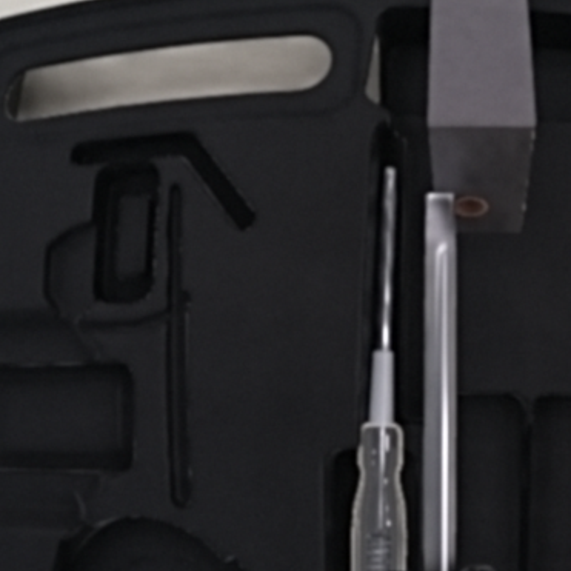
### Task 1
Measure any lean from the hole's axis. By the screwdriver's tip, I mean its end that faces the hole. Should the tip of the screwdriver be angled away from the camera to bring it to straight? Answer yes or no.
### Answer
yes

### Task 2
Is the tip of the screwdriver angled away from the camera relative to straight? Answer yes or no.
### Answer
no

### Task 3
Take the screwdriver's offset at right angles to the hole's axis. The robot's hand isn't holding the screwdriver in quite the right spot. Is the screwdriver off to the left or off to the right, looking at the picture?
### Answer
It's off to the left.

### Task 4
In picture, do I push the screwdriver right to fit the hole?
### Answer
Yes

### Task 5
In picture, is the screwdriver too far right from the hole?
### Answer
No

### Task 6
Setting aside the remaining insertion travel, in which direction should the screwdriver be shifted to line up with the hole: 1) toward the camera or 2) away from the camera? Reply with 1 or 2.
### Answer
2
